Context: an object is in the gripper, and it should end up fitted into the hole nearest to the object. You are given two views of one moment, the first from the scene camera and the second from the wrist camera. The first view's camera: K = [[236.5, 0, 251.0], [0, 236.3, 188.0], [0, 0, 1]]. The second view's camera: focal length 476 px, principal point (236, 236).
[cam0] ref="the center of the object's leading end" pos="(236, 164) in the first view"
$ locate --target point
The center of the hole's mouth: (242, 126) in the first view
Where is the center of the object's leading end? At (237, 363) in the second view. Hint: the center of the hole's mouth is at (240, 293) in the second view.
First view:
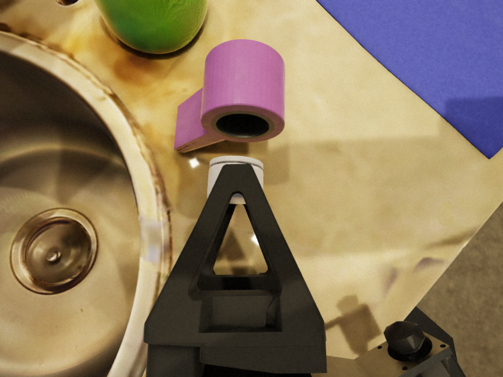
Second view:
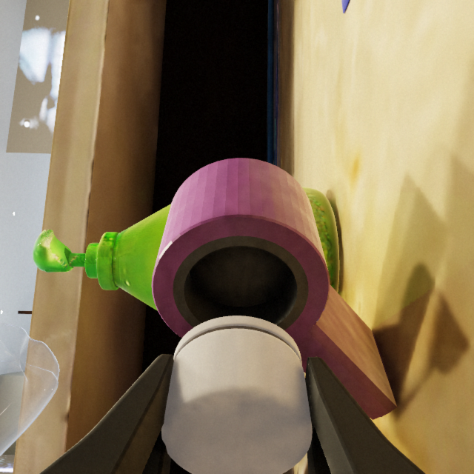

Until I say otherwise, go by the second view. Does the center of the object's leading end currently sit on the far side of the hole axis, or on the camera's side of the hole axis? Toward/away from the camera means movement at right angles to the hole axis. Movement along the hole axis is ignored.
far side
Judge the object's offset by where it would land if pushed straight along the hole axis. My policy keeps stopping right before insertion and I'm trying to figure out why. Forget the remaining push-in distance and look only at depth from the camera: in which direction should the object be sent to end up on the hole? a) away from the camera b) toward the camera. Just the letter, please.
b
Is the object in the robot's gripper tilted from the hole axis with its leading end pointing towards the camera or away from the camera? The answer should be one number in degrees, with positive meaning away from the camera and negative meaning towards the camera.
0
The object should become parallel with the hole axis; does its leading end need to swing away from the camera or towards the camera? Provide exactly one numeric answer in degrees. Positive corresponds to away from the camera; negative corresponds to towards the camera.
0
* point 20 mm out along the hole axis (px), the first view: (241, 158)
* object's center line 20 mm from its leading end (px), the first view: (235, 198)
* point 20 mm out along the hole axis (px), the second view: (240, 344)
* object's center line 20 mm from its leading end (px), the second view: (236, 436)
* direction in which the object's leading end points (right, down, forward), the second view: [0.01, -0.53, 0.85]
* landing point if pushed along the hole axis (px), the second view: (237, 300)
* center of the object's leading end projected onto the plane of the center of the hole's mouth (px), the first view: (238, 126)
